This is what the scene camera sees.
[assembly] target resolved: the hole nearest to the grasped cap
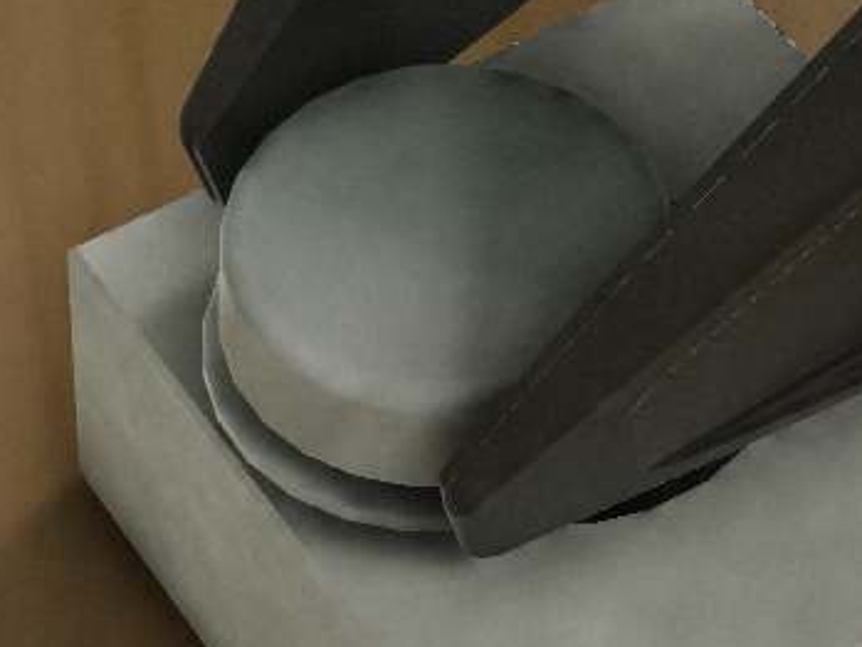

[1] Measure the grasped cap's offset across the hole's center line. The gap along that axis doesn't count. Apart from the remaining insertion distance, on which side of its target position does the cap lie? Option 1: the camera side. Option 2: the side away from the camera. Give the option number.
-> 1
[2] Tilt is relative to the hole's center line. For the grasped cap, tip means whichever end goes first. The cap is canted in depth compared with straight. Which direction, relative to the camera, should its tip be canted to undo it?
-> Toward the camera
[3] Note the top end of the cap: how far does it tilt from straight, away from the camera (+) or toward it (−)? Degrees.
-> -3°
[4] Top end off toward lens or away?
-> toward
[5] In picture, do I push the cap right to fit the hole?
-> Yes
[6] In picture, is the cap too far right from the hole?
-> No
